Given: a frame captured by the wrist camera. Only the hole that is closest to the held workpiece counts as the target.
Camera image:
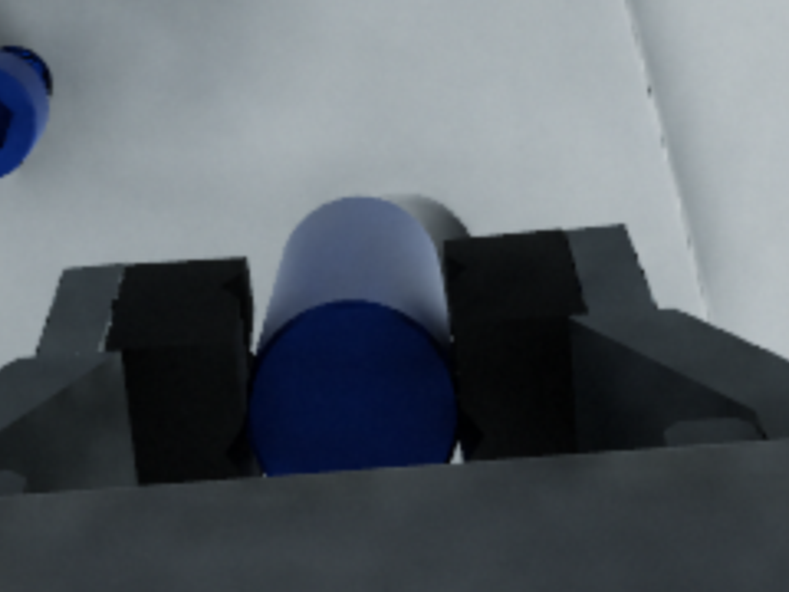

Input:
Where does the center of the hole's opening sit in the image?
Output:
(401, 266)
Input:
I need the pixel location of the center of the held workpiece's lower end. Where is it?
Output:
(359, 276)
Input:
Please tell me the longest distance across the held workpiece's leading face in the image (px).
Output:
162 px
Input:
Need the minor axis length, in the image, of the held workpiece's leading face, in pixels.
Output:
159 px
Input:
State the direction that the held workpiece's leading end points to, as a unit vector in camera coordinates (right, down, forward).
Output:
[0.04, 0.03, 1.00]
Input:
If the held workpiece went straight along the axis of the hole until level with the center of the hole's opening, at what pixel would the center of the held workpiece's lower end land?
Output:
(359, 199)
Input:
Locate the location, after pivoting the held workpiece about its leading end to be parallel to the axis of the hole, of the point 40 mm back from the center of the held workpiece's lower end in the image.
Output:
(359, 441)
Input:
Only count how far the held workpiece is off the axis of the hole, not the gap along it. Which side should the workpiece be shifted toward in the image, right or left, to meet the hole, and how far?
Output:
Right, 4.5 mm
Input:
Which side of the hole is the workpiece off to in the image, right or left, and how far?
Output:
Left, 4.5 mm
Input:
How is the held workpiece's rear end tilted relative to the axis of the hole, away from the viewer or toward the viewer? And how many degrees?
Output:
Toward, 7°
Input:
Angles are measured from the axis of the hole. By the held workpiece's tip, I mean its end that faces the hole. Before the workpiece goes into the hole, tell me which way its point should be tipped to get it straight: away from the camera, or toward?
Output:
Toward
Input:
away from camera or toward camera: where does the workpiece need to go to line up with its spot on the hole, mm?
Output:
away from camera, 8.1 mm
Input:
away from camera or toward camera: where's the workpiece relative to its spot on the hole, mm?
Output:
toward camera, 8.1 mm
